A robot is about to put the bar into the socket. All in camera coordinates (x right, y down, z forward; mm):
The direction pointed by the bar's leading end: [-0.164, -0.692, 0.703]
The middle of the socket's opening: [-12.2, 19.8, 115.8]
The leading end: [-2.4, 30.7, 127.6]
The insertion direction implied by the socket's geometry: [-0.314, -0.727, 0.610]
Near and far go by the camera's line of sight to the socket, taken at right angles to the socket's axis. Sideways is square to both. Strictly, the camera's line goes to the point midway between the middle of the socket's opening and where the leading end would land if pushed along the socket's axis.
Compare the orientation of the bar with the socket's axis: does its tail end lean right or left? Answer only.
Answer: Left
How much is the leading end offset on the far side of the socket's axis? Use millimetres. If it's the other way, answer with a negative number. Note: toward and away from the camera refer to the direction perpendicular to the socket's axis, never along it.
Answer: 17.0
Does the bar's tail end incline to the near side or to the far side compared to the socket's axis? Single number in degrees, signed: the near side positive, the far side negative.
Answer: 6.4
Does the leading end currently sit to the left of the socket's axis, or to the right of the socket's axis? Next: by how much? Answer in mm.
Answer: Right, 7.4 mm
